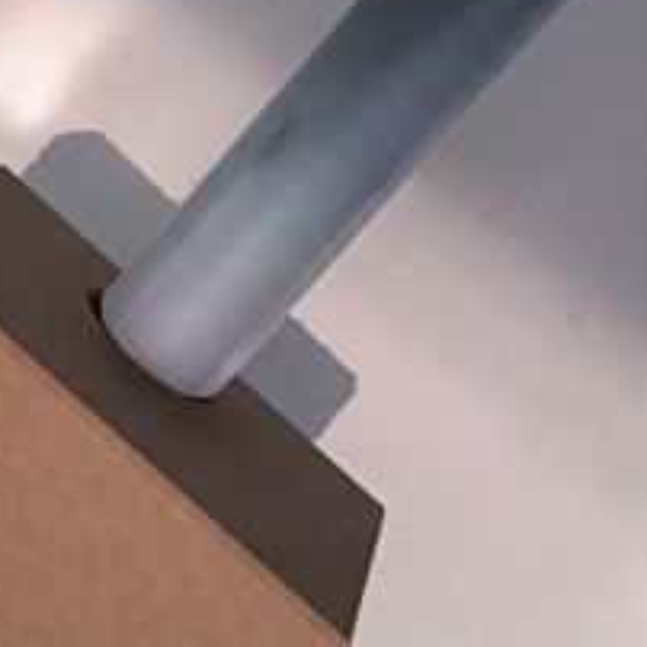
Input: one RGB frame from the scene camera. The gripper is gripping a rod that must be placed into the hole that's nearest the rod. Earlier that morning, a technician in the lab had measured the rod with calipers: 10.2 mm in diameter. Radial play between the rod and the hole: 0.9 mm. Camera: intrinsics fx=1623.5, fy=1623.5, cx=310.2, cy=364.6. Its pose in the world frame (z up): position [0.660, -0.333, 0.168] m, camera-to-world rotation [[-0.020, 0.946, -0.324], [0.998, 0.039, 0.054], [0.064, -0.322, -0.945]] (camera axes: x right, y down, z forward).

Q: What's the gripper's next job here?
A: Shift the rod 5.6 mm to the far side. Then slide it straight in.
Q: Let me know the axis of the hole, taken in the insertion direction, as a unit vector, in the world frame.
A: [0.62, -0.62, -0.48]
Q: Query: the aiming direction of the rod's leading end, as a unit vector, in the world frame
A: [0.61, -0.61, -0.50]
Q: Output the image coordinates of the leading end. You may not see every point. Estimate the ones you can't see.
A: [153, 352]
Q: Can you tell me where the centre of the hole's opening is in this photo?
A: [152, 344]
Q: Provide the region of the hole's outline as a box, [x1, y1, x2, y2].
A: [86, 286, 217, 403]
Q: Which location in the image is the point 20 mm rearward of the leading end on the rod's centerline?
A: [347, 130]
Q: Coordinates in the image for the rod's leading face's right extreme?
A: [210, 401]
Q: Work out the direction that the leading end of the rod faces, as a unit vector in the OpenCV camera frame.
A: [-0.65, 0.72, 0.24]
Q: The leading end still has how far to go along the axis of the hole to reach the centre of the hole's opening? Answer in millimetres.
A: 1.2 mm
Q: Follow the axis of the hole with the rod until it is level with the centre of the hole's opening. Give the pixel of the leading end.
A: [142, 364]
